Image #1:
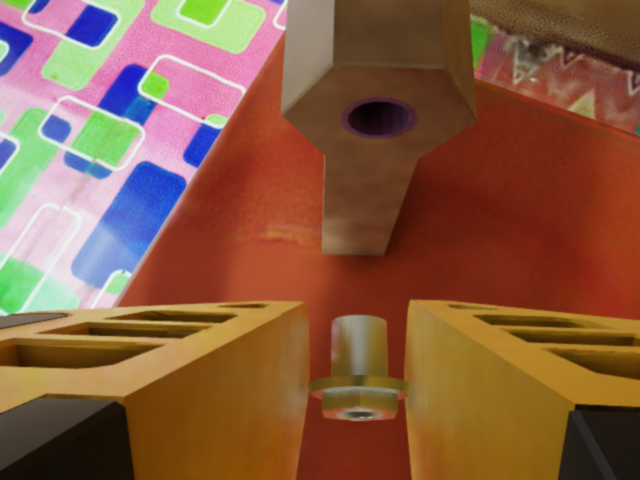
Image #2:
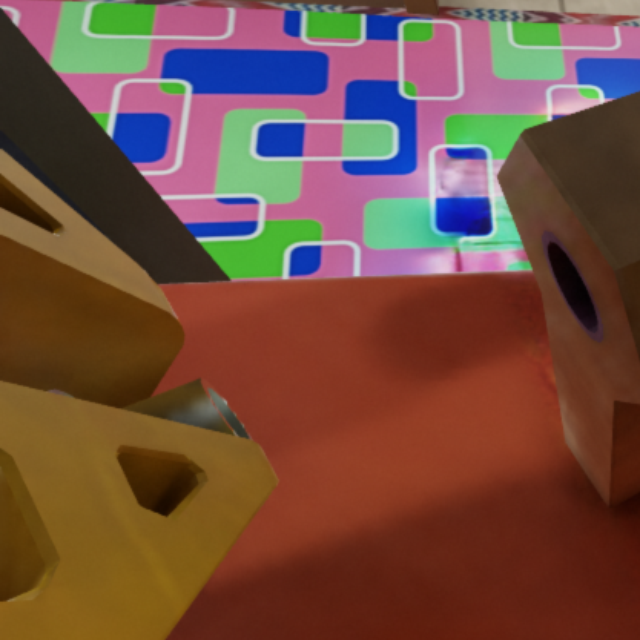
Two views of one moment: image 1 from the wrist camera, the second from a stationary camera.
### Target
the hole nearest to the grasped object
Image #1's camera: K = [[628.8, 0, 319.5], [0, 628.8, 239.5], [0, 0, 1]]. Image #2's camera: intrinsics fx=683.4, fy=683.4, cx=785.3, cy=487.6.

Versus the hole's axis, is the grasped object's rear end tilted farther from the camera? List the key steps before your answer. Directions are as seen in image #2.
Leading end at (230, 418)
10 mm back along its center line: (102, 471)
If it were straight, that would be at (104, 471)
The difference has a component of 1.7 px closer to the camera
At about 4.43 px/mm, that's 1.7 / 4.43 = 0.4 mm
Its rear end leans asin(0.4 / 10) = 2° that way, so its leading end points farther from the camera
So: No
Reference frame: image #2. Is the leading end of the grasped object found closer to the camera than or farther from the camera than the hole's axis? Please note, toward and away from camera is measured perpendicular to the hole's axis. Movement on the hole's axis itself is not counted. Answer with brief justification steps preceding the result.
Image #2: leading end at (230, 418), hole at (572, 288)
Image #1: leading end at (359, 322), hole at (378, 119)
Let g be the gap along the axis, d the offset away from image #2's camera, and s the offset downward in image #2
s ≈ -1.4 mm
In image #2 it looks 32.8 mm out along the axis: 0.97 g + 0.25 d = 32.8
In image #1 it looks -3.0 mm across the axis (right is positive): -0.59 d + 0.8 s = -3.0
Solving: g = 33.0 mm, d = 3.2 mm
So: Farther
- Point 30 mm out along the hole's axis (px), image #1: (379, 299)
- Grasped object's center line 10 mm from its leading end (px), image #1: (359, 393)
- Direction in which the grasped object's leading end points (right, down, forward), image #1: [0.02, -0.92, 0.40]
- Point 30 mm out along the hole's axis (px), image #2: (271, 419)
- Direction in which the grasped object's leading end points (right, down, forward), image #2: [0.77, -0.49, 0.40]
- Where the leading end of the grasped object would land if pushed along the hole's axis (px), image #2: (559, 278)
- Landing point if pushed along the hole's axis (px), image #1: (360, 124)
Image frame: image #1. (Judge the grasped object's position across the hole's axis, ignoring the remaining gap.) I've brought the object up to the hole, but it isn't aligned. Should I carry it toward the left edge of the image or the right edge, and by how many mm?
The right edge, 2.9 mm
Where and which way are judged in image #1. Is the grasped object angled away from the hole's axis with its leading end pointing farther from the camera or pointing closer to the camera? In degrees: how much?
2° farther
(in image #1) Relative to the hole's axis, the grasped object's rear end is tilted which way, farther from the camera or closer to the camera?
Closer
